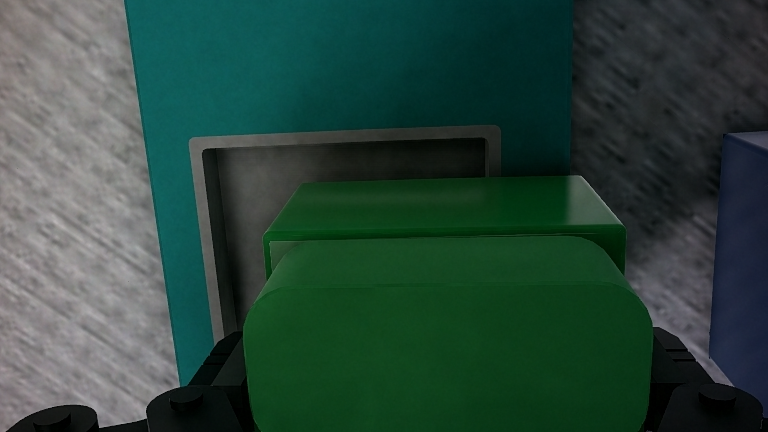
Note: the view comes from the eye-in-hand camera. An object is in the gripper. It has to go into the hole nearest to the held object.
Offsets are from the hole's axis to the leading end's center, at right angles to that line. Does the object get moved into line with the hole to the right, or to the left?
left
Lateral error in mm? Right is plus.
21.9 mm
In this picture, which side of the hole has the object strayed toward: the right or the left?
It has strayed toward the right.
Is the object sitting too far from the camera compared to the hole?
Yes
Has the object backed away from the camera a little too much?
Yes
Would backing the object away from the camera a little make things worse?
Yes
